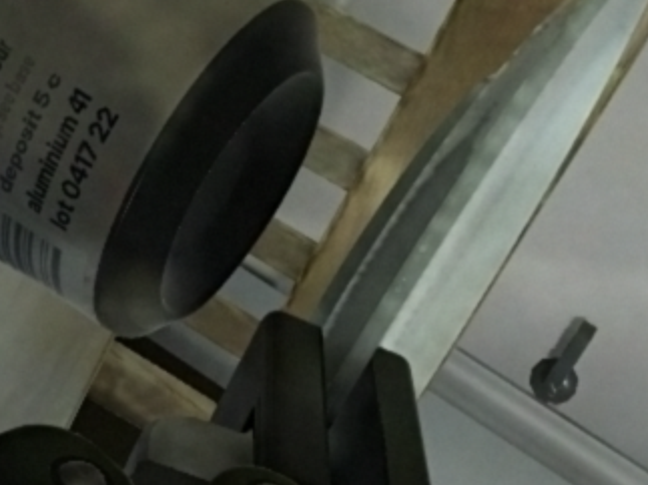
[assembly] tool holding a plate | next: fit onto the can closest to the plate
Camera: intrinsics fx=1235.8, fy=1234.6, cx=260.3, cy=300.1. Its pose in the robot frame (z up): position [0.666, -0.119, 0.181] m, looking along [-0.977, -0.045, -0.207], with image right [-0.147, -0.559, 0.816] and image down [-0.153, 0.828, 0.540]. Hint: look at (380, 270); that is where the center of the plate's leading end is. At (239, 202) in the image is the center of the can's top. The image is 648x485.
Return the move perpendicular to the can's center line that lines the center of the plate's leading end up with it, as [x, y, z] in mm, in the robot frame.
[7.8, 4.3, 0.0]
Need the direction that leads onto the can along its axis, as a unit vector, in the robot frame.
[0.00, 0.00, -1.00]
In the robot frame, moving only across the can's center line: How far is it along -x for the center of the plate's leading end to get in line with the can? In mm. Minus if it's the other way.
-7.8
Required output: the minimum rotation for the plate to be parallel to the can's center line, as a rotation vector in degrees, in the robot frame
[-1, 0, 0]
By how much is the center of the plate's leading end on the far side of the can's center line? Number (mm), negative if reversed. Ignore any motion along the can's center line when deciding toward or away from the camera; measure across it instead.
8.3
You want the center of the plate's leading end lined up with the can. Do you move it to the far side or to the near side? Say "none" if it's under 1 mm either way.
near side
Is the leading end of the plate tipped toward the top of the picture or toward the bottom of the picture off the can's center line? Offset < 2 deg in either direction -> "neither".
neither
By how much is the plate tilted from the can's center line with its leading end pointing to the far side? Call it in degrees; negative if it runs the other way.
0
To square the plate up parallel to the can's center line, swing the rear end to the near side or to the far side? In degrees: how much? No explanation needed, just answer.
0 deg
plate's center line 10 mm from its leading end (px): (429, 300)
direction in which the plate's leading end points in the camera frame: [-0.82, -0.53, 0.20]
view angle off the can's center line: 75 deg
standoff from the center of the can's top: 25.8 mm
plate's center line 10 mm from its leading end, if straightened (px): (428, 301)
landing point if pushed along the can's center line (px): (259, 193)
